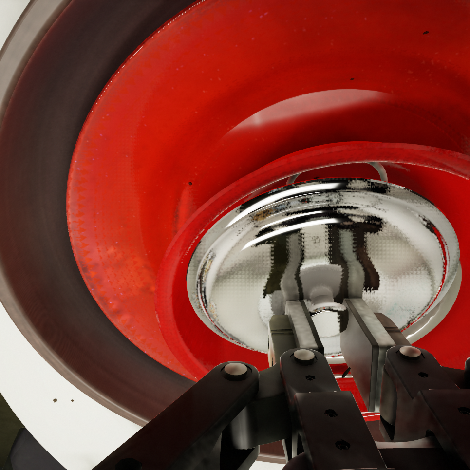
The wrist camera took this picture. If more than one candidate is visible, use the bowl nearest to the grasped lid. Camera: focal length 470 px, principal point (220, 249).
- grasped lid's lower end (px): (318, 282)
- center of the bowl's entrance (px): (346, 320)
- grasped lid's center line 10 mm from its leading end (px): (322, 304)
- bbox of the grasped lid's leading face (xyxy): [186, 176, 459, 353]
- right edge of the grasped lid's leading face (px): (458, 258)
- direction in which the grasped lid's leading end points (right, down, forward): [-0.01, -0.72, 0.70]
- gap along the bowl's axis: 8.8 mm
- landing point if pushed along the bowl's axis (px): (316, 266)
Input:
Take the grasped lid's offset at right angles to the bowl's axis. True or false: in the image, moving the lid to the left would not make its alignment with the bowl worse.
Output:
False
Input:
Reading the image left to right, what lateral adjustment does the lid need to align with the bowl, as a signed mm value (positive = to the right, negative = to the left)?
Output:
+8.4 mm
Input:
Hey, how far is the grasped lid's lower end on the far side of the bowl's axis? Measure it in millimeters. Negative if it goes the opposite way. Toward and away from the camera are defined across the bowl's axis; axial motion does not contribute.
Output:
-32.5
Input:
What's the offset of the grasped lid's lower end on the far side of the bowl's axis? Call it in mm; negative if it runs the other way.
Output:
-32.5
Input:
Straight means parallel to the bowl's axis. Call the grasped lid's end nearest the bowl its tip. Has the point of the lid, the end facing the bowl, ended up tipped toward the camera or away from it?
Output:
Toward the camera
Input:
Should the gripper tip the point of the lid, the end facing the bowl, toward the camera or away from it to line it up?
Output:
Away from it
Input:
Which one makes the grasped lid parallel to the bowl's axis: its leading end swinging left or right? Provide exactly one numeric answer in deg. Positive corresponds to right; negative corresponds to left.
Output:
2.4
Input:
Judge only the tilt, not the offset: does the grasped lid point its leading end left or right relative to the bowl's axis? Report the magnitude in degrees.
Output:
2.4° left
